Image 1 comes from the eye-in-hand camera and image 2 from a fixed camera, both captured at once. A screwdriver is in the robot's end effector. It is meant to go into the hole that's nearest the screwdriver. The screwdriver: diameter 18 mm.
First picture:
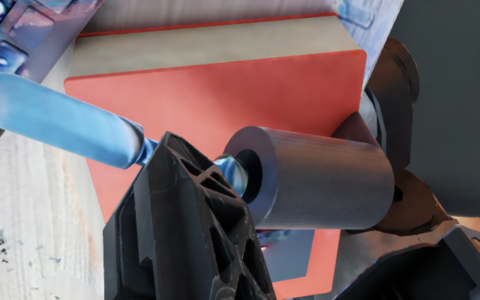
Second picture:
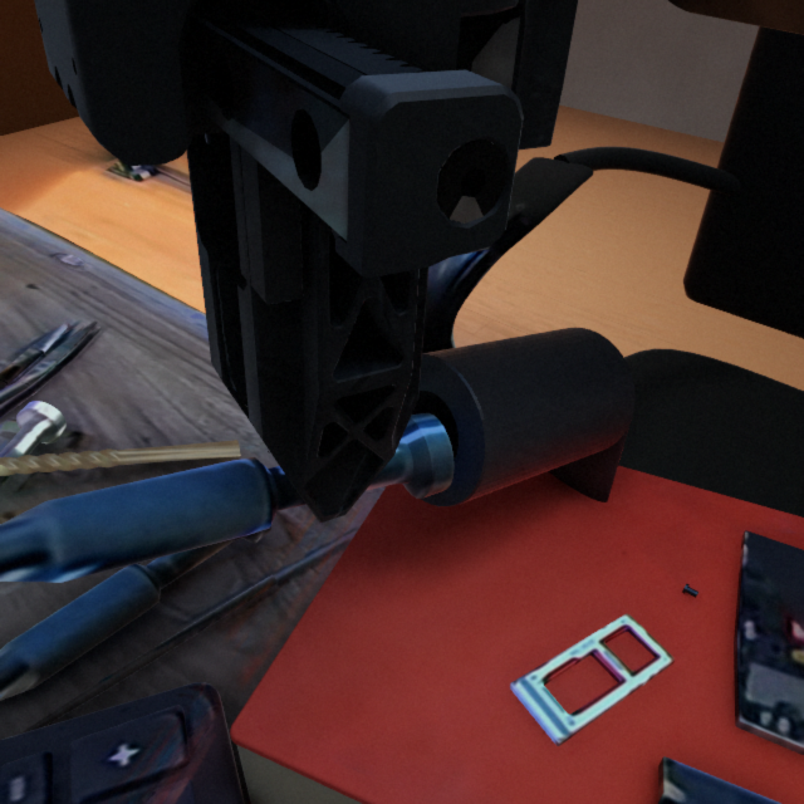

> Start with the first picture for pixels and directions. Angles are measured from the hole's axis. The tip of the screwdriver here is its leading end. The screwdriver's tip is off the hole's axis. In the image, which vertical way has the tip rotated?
Down

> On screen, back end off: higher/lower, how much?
Higher, 14°

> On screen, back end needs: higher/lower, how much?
Lower, 14°

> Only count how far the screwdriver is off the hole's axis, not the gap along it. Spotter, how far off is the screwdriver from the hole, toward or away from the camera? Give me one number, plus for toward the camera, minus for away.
-4.5 mm

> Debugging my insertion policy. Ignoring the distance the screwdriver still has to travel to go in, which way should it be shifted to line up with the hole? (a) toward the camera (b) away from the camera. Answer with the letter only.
a

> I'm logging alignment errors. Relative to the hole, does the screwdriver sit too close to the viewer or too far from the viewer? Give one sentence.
It sits too far from the viewer.

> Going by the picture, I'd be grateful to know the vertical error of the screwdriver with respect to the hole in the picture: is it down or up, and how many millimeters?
Down, 2.8 mm

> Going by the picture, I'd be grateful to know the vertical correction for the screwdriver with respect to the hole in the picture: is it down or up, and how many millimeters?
Up, 2.8 mm

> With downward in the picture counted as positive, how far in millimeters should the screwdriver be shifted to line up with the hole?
-2.8 mm

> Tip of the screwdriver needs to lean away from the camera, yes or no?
No
